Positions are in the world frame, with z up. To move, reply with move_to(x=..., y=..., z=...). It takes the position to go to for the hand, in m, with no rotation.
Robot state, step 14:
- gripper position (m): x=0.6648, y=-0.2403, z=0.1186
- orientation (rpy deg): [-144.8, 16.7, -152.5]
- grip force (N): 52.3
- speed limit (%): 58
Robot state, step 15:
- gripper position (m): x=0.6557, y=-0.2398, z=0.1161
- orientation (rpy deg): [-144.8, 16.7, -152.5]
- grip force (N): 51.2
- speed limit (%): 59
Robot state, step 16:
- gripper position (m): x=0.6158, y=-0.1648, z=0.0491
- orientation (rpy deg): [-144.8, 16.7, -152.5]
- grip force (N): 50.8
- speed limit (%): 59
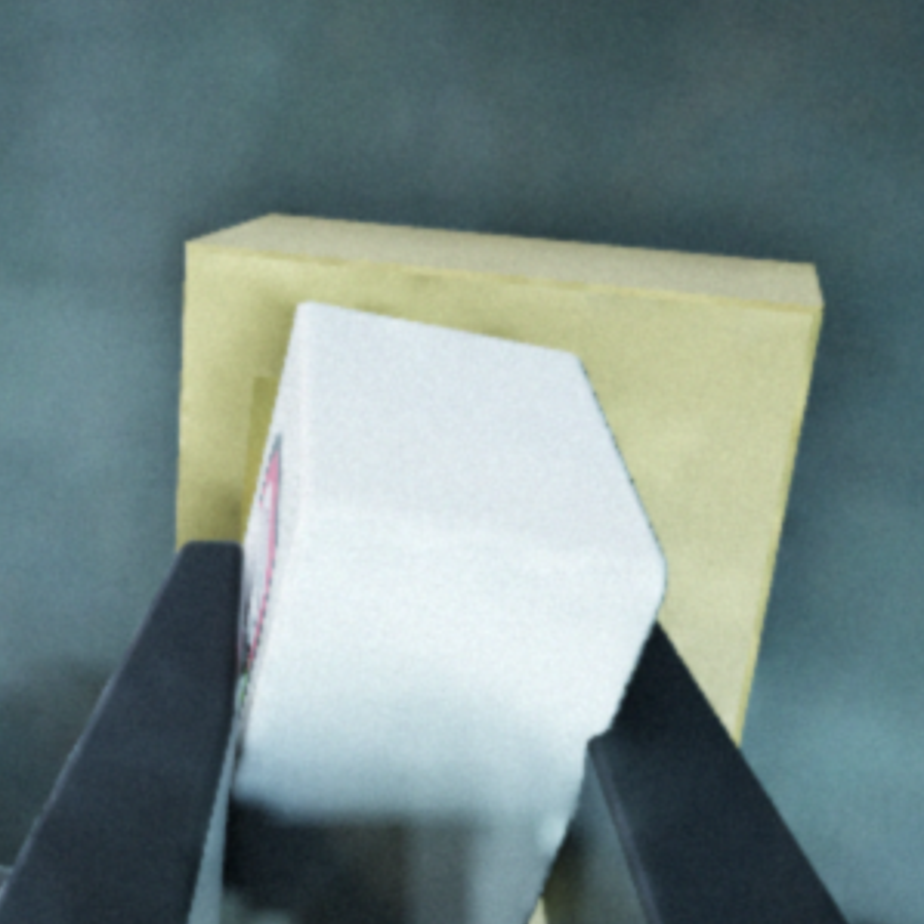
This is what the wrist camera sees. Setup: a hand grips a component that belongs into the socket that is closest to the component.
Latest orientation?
[-144.8, 16.7, -152.5]

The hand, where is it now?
x=0.6158, y=-0.1648, z=0.0491

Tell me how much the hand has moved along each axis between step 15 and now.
x=-0.0399, y=0.0750, z=-0.0670

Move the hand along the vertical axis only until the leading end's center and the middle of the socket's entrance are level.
move_to(x=0.6158, y=-0.1648, z=0.0367)
